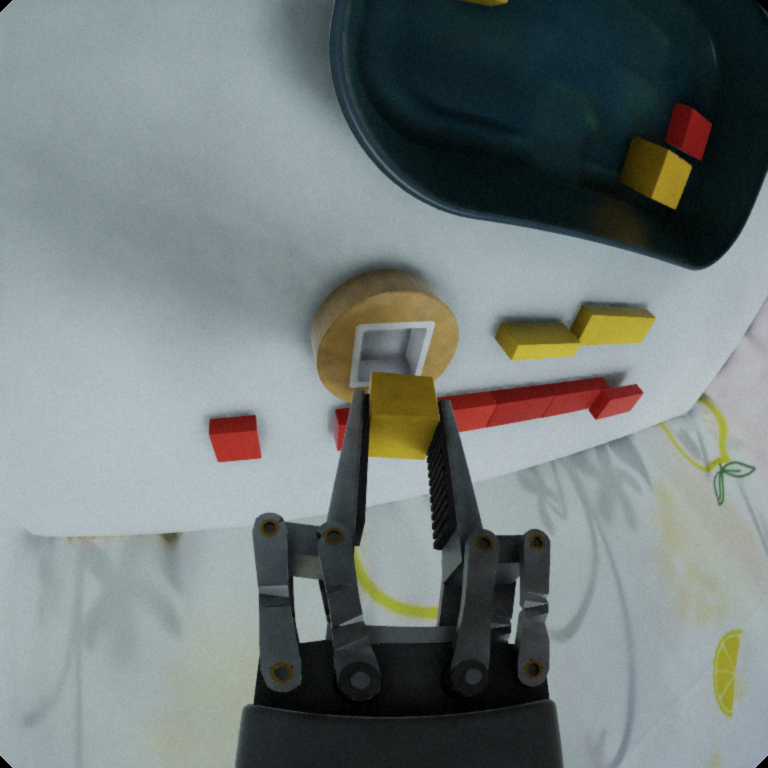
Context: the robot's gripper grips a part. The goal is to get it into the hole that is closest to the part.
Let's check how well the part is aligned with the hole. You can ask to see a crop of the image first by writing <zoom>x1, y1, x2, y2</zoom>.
<zoom>310, 290, 470, 450</zoom>
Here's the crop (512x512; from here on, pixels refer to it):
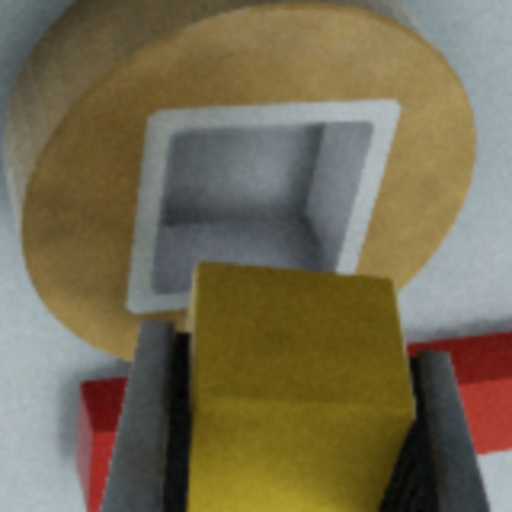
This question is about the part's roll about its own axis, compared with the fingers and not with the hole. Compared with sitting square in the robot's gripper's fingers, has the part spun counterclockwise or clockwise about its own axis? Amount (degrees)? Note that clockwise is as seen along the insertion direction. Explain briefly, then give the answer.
Across its leading end, its midline runs from (185, 330) to (375, 346)
Square in the fingers, that would run from (185, 329) to (374, 347)
So it's rolled about 1° counterclockwise
Answer: counterclockwise, 1 deg
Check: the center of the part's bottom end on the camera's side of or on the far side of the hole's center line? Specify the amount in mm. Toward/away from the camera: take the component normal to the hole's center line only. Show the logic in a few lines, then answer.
Leading end at (281, 339), hole at (259, 210)
Gap along the axis ≈ 17.0 mm
Pushed straight in, it lands at (249, 262)
Its miss has a component of 43.9 px away from the camera
Scale that way ≈ 4.46 px/mm
Offset = 43.9 / 4.46 = 9.8 mm
Answer: far side, 9.8 mm
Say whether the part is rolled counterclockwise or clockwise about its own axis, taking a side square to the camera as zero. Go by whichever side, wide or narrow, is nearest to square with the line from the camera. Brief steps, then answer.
Across its leading end, its midline runs from (185, 330) to (375, 346)
Square to the camera, that would run from (185, 344) to (377, 333)
So it's rolled about 11° clockwise
Answer: clockwise
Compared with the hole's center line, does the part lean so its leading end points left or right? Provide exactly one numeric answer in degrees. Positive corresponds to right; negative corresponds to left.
13
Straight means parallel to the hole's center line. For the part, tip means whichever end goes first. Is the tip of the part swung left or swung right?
It's swung right.
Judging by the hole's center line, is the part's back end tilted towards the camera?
yes
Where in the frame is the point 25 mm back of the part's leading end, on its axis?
(288, 468)
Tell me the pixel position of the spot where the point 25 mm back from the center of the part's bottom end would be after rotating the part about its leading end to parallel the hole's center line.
(335, 469)
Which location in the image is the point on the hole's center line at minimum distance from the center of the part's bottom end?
(293, 286)
